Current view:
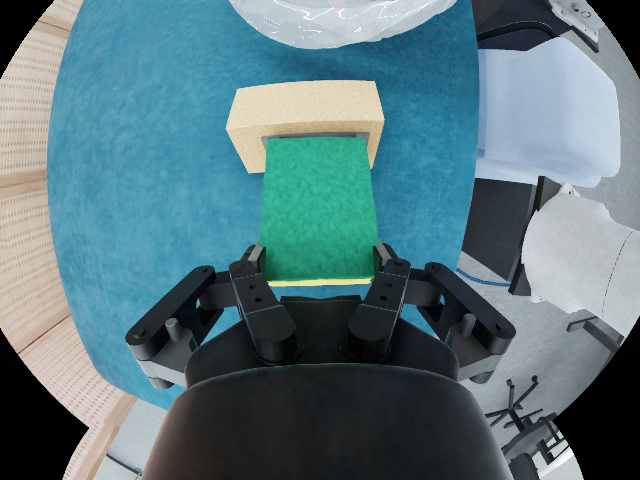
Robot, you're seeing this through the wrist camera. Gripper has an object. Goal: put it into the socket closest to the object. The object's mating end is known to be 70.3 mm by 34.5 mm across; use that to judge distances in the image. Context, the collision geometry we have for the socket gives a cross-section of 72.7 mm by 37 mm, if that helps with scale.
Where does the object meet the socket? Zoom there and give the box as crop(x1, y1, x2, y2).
crop(210, 60, 440, 290)
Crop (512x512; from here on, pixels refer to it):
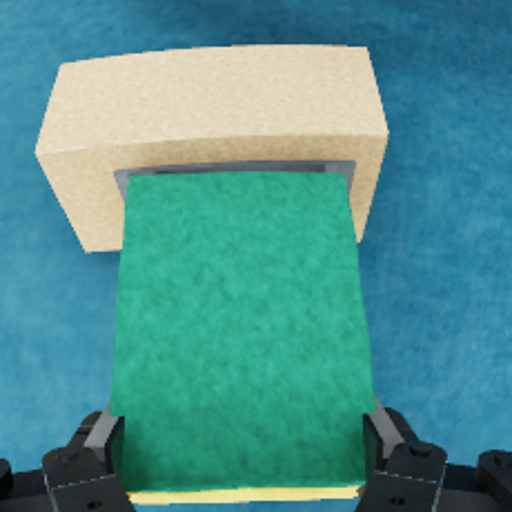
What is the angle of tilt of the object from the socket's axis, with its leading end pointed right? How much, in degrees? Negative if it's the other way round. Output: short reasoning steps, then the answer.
Leading end at [236, 200]
50 mm back along its center line: [239, 331]
If it were straight, that would be at [237, 332]
The difference has a component of 1.5 px right
At about 3.33 px/mm, that's 1.5 / 3.33 = 0.5 mm
Its rear end leans asin(0.5 / 50) = 1° that way, so its leading end points left
Final answer: -1
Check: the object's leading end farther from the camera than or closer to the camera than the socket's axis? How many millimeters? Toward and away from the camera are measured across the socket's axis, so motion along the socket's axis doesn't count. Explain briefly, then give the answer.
Leading end at [236, 200], socket at [236, 199]
Gap along the axis ≈ 6.5 mm
Pushed straight in, it lands at [236, 186]
Its miss has a component of 12.8 px closer to the camera
Scale that way ≈ 1.74 px/mm
Offset = 12.8 / 1.74 = 7.4 mm
Final answer: Closer, 7.4 mm
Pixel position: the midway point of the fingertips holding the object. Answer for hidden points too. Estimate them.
[243, 426]
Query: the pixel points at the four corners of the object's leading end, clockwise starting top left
[128, 172], [344, 170], [329, 229], [142, 231]
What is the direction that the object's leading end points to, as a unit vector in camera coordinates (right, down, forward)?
[-0.02, -0.95, 0.31]
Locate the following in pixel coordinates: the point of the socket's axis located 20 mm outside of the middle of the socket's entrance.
[236, 244]
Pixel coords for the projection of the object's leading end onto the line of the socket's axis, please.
[236, 213]
